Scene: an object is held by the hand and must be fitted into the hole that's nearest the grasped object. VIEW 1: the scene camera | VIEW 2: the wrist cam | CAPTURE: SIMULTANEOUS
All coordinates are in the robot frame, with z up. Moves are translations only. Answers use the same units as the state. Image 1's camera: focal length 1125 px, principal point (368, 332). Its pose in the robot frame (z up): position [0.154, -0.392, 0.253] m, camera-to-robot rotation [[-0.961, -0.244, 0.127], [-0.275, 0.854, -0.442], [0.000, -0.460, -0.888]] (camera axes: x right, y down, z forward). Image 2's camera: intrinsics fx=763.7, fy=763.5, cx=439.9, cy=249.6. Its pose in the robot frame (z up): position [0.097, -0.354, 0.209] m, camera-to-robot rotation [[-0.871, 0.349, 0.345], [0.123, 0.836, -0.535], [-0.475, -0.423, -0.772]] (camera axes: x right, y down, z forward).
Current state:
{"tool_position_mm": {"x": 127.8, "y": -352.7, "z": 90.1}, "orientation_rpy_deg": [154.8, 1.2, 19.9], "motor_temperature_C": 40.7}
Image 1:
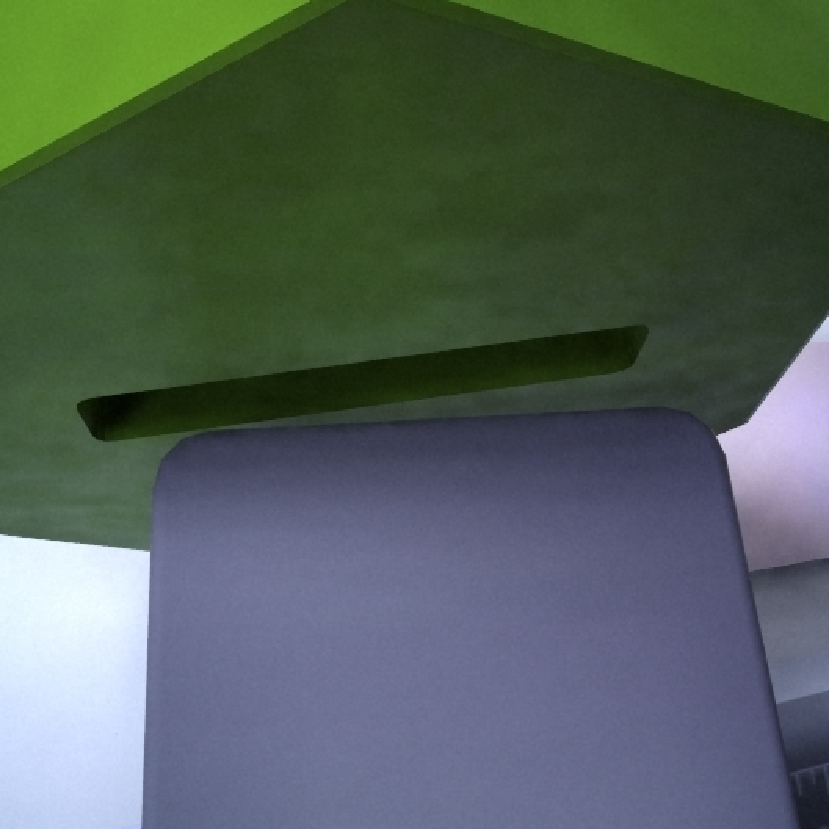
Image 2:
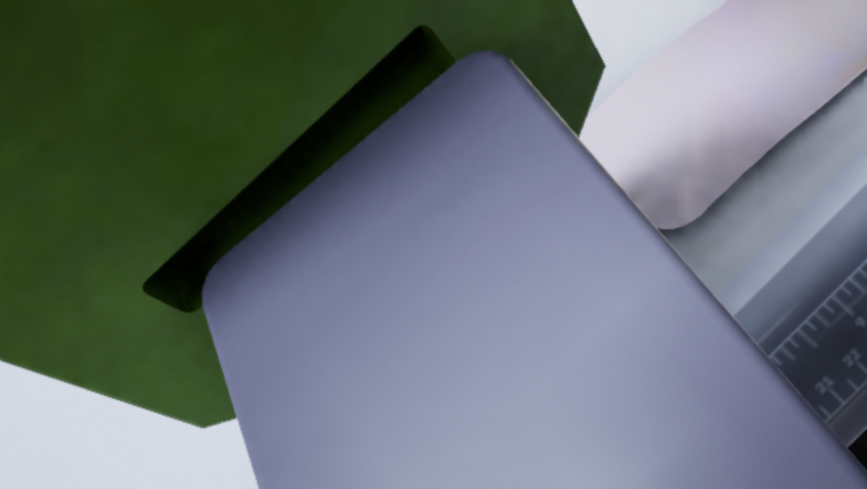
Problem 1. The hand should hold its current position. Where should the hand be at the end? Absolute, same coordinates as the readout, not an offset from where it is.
{"x": 127.8, "y": -352.7, "z": 90.1}
